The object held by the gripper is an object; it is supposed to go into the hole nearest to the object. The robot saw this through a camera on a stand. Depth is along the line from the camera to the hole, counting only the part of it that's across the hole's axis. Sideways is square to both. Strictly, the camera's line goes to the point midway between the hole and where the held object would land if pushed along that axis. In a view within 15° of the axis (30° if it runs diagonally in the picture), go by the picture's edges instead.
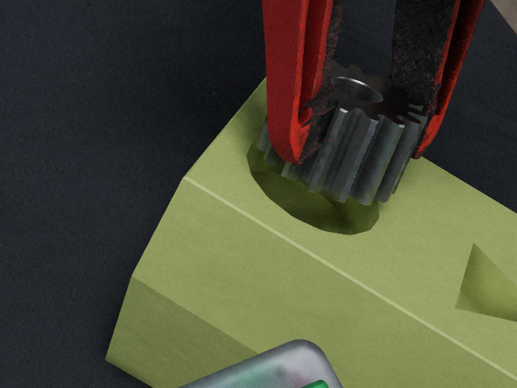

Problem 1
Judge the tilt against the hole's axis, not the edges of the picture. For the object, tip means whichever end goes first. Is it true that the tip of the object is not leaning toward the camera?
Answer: No

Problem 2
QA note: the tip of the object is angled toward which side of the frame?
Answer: Right

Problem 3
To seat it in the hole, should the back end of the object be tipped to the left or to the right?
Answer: right
